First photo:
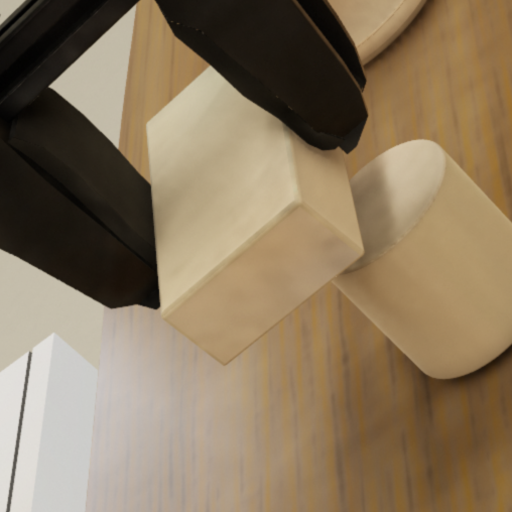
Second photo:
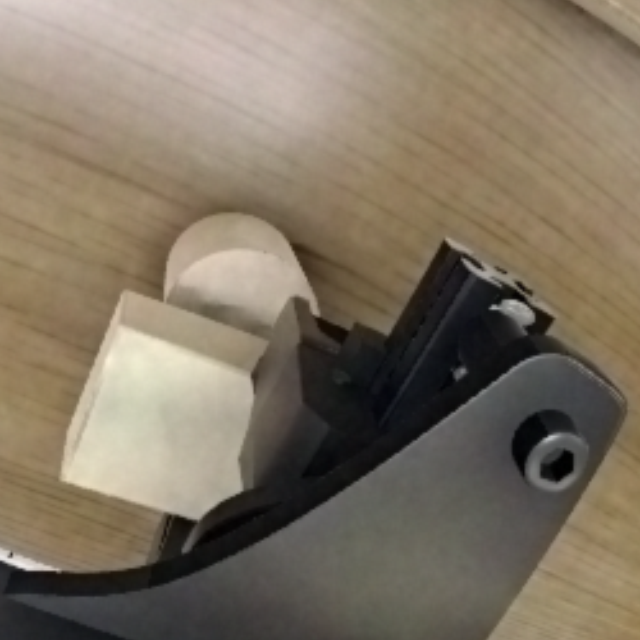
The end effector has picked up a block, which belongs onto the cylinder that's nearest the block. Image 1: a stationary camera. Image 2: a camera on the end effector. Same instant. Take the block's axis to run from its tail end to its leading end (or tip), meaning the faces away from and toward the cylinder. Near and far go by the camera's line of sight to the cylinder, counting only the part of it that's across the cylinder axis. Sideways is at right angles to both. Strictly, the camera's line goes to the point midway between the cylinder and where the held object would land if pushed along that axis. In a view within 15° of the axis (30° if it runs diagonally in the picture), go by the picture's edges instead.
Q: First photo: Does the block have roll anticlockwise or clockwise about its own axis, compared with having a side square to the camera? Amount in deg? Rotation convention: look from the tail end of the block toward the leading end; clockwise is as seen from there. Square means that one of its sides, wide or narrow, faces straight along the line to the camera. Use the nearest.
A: Clockwise, 20°
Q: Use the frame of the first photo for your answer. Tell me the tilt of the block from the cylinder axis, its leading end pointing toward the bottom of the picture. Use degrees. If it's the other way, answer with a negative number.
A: -4
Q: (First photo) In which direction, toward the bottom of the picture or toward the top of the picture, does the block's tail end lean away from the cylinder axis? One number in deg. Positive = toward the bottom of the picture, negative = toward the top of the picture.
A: +4
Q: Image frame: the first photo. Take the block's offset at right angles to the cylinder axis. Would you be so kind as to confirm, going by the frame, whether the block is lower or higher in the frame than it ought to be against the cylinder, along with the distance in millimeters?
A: Lower, 12.2 mm
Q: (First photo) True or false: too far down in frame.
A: True
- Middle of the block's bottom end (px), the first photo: (276, 208)
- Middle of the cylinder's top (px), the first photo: (376, 205)
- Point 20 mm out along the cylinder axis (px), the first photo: (300, 128)
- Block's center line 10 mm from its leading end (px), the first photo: (234, 172)
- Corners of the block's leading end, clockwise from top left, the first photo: (201, 170), (324, 62), (366, 253), (223, 371)
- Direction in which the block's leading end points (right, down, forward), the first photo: [0.69, 0.55, 0.47]
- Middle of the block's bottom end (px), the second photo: (256, 418)
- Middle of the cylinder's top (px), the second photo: (242, 324)
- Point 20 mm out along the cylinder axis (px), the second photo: (250, 370)
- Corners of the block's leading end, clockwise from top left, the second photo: (123, 287), (439, 406), (359, 523), (67, 432)
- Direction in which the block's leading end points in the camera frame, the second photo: [-0.02, -0.59, 0.81]
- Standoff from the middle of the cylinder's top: 0.0142 m
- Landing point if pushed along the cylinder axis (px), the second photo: (250, 382)
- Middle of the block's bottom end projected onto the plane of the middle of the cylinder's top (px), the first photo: (331, 261)
